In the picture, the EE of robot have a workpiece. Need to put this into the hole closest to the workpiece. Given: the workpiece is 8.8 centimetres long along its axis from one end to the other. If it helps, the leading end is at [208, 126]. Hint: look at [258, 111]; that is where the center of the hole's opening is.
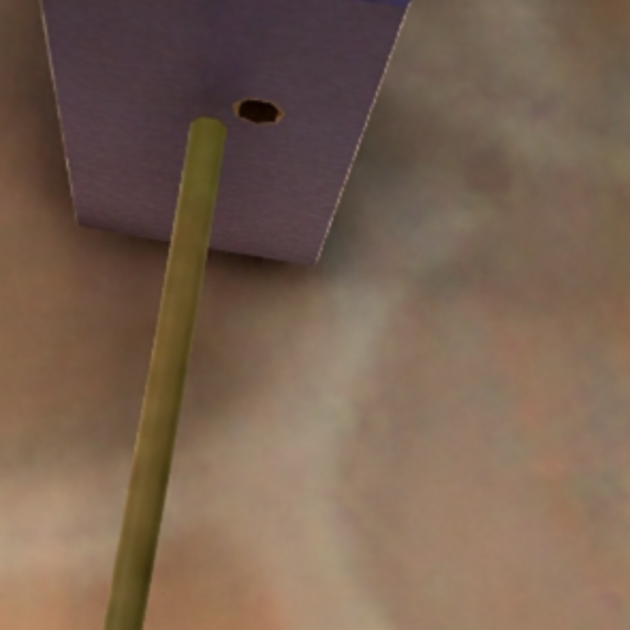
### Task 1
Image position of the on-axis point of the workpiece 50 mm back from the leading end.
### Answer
[125, 598]
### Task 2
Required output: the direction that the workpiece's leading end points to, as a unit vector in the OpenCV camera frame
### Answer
[0.17, -0.94, 0.29]
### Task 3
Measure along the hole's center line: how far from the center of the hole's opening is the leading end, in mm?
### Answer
2.9 mm
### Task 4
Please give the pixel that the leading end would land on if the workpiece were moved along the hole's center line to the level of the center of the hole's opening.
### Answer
[213, 101]
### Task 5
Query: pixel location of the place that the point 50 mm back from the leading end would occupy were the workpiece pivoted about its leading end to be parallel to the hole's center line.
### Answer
[119, 603]
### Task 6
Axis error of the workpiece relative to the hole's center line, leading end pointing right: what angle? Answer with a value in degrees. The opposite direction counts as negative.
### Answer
-0.6
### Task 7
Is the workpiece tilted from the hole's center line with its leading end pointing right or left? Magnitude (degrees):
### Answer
left, 0.6°
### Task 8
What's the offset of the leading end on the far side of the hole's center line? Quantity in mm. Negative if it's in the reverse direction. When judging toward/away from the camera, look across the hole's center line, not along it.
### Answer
-0.5
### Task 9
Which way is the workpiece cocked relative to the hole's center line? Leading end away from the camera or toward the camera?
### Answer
away
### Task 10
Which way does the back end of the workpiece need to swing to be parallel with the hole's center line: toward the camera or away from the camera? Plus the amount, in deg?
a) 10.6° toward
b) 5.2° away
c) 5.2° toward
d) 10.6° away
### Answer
b
